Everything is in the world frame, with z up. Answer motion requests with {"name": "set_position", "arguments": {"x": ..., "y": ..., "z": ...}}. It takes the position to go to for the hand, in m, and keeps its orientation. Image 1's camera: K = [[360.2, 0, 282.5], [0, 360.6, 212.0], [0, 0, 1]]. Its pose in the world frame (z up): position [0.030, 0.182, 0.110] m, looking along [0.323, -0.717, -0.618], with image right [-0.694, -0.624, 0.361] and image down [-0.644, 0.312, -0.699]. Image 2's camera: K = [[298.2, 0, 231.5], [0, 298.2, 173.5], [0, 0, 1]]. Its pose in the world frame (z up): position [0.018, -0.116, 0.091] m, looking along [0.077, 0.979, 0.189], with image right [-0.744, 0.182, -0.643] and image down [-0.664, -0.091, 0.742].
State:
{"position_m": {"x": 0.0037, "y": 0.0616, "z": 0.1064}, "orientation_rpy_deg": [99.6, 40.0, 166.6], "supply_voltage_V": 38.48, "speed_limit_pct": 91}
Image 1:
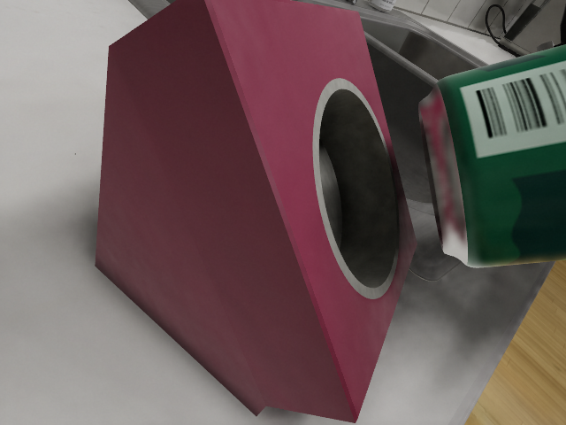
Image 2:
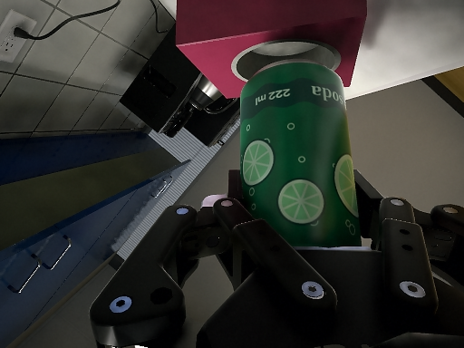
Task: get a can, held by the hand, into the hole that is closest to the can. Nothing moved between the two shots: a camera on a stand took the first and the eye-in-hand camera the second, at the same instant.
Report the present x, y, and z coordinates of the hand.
{"x": 0.0037, "y": 0.0616, "z": 0.1064}
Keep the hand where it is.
{"name": "set_position", "arguments": {"x": 0.0037, "y": 0.0616, "z": 0.1064}}
